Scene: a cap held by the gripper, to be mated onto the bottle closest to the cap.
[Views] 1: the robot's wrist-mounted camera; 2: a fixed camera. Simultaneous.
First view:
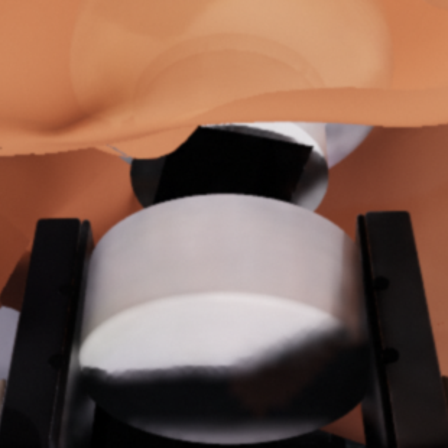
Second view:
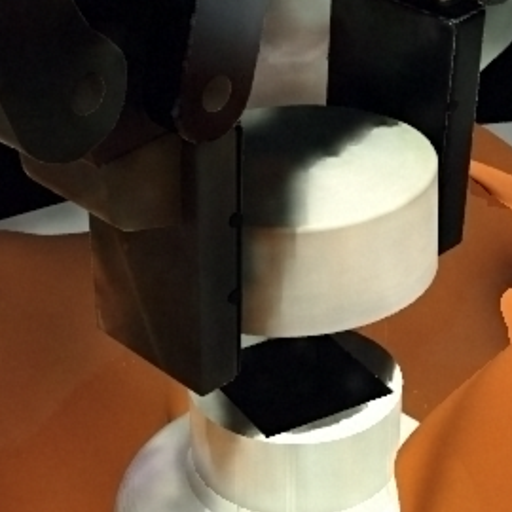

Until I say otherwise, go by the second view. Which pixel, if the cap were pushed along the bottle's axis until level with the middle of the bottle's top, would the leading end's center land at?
[293, 377]
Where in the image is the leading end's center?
[292, 262]
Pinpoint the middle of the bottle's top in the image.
[294, 378]
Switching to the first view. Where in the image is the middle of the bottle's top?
[229, 179]
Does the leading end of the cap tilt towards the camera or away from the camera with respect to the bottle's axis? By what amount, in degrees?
Towards, 3 degrees
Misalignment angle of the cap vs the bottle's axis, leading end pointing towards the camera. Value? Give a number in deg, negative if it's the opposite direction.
3
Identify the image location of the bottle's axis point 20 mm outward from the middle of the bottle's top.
[227, 283]
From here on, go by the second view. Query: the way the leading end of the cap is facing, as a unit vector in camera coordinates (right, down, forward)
[0.11, 0.86, 0.49]
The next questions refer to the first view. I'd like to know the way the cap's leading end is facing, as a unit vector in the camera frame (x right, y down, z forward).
[0.02, -0.74, 0.67]
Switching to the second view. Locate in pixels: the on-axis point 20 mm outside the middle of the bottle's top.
[293, 259]
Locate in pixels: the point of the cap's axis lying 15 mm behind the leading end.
[287, 163]
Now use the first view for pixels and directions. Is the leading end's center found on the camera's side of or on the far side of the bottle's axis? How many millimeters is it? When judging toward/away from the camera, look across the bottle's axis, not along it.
Far side, 0.3 mm
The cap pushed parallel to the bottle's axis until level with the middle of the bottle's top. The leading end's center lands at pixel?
[228, 180]
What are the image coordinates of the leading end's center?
[226, 281]
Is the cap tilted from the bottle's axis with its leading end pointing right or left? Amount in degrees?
0 degrees
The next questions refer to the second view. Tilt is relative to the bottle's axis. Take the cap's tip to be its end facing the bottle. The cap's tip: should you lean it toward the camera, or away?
away
